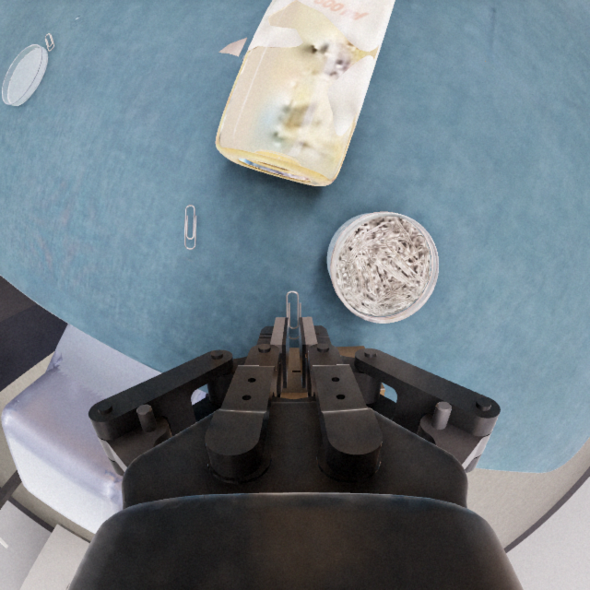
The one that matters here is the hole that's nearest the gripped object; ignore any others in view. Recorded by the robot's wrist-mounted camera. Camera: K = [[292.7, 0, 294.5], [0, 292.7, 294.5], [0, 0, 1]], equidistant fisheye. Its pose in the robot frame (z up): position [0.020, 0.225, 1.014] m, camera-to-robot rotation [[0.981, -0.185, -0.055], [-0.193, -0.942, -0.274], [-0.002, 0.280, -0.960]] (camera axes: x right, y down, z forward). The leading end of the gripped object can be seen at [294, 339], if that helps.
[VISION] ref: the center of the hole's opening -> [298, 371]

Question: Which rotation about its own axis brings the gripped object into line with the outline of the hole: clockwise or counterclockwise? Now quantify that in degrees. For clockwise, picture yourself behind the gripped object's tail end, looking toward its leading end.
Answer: Hard to tell from this view: somewhere between 10.0 degrees clockwise and 23.0 degrees counterclockwise. A closer look or another angle would help.

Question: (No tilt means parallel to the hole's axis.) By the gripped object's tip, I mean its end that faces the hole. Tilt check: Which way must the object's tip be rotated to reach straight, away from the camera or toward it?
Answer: The tip must be rotated 4.2° toward the camera.

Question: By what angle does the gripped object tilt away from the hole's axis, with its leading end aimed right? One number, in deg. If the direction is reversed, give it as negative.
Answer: -0.3

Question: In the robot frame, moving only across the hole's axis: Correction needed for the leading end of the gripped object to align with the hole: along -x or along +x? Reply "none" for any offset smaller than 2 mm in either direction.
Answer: +x

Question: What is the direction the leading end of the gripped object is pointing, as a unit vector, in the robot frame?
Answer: [-0.18, -0.98, -0.07]

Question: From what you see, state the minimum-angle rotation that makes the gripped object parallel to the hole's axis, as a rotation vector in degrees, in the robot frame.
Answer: [-4, 1, 0]

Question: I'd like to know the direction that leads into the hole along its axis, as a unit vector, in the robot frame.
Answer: [-0.18, -0.98, 0.00]

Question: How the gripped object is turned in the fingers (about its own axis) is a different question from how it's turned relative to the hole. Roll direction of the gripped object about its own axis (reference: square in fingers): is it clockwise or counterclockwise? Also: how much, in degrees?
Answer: Hard to tell from this view: somewhere between 9.0 degrees clockwise and 24.0 degrees counterclockwise. I'd look again from closer, or from another side.
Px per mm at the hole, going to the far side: 0.9
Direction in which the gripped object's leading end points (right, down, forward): [0.01, 0.94, 0.35]
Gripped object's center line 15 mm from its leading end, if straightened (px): [293, 314]
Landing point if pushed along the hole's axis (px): [294, 370]
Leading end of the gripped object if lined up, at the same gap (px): [298, 339]
